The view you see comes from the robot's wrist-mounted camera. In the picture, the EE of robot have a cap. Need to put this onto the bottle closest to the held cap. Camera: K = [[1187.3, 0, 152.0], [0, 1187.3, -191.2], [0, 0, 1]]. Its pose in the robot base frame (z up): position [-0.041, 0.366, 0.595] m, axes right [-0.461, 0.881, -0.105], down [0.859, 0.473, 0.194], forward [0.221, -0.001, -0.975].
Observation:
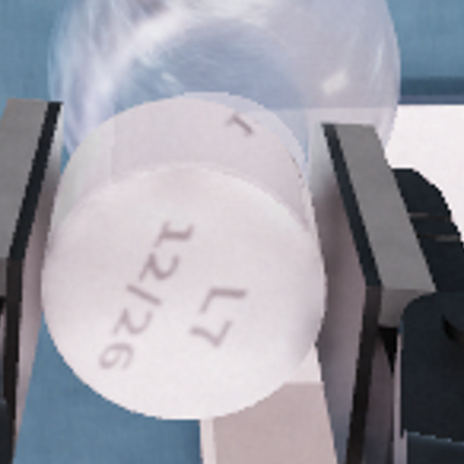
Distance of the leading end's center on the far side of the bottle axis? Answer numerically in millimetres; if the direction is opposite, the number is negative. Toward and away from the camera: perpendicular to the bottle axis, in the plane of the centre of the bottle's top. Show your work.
Leading end at x=182, y=218, bottle at x=211, y=182
Gap along the axis ≈ 10.7 mm
Pushed straight on, it lands at x=189, y=175
Its miss has a component of 3.1 px closer to the camera
Scale that way ≈ 6.88 px/mm
Offset = 3.1 / 6.88 = 0.5 mm
So: -0.5

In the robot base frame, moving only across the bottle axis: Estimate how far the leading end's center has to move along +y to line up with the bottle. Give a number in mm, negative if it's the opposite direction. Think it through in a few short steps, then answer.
Move right ≈ 3.0 mm, along [-0.36, 0.93, 0.00]
Move farther from the camera ≈ 0.4 mm, along [0.93, 0.36, 0.00]
y: 3.0 × 0.93 + 0.4 × 0.36 = 2.9 mm
So: 2.9

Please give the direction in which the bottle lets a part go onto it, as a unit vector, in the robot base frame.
[0.00, 0.00, -1.00]

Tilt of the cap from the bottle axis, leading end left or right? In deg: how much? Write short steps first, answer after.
Leading end at x=182, y=218
10 mm back along its center line: x=182, y=264
If it were straight, that would be at x=175, y=264
The difference has a component of 6.5 px right
At about 8.64 px/mm, that's 6.5 / 8.64 = 0.8 mm
Its rear end leans asin(0.8 / 10) = 5° that way, so its leading end points left
So: left, 5 degrees

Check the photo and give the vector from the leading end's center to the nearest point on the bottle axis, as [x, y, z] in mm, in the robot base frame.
[-0.7, 3.0, 0.0]

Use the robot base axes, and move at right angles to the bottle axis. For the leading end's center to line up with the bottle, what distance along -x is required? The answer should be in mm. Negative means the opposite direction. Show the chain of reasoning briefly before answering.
Move right ≈ 3.0 mm, along [-0.36, 0.93, 0.00]
Move farther from the camera ≈ 0.4 mm, along [0.93, 0.36, 0.00]
x: 3.0 × -0.36 + 0.4 × 0.93 = -0.7 mm
So: 0.7

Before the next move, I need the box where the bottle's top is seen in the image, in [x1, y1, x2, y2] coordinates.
[115, 92, 309, 270]

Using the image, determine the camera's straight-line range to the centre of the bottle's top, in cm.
16.6 cm

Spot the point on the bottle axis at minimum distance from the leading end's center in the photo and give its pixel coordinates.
x=206, y=225
